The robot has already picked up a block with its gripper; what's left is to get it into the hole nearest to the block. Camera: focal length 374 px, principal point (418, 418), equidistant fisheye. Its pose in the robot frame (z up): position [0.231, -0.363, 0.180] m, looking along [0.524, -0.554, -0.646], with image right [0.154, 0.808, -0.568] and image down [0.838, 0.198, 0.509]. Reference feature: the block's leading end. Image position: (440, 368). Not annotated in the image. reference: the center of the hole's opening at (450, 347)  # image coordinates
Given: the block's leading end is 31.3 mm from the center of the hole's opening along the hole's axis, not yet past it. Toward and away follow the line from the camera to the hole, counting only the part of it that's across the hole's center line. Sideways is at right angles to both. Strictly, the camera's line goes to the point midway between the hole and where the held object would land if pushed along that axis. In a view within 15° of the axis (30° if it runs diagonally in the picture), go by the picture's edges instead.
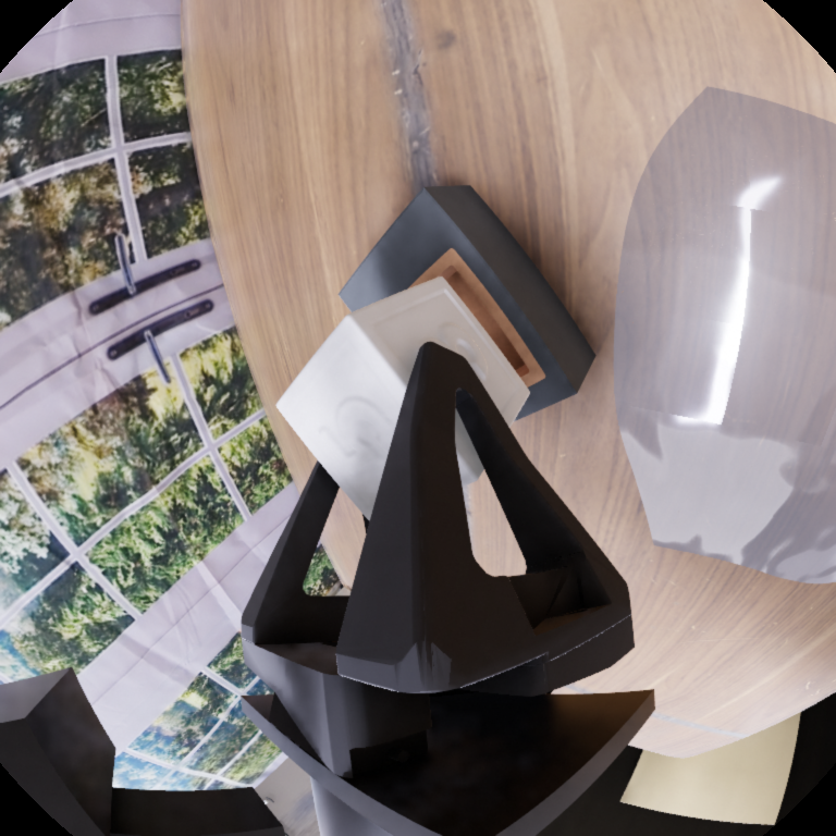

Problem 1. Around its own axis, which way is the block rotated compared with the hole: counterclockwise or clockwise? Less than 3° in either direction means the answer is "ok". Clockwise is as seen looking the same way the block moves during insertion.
ok

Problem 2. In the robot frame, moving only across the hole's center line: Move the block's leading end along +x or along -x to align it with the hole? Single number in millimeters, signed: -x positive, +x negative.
-5.7

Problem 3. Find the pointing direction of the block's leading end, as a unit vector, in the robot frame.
[0.05, -0.10, -0.99]

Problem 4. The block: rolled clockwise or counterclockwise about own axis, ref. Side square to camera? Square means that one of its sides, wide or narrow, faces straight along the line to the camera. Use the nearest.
clockwise

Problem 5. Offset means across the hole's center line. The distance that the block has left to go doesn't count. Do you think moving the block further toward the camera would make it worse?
Yes

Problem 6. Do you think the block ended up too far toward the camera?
Yes

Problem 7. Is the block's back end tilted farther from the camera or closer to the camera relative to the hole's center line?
closer

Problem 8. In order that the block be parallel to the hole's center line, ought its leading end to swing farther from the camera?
no

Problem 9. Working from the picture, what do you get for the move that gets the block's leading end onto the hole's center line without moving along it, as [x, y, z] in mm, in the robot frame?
[5.7, -15.1, 0.0]

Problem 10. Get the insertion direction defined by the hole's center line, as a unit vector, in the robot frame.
[0.00, 0.00, -1.00]

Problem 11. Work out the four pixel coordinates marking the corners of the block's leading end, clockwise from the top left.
(364, 350), (442, 274), (532, 391), (437, 443)

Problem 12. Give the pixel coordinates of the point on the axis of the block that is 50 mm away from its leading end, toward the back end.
(360, 436)

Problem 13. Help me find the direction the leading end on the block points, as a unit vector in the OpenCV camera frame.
[0.49, -0.48, 0.73]

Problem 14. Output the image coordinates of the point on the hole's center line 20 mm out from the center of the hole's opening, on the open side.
(426, 364)

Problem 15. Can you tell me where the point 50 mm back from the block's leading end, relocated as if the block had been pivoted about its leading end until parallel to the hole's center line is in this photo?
(350, 440)

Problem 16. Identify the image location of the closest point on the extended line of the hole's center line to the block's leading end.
(411, 376)

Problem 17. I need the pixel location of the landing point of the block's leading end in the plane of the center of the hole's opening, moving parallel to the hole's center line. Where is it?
(477, 338)
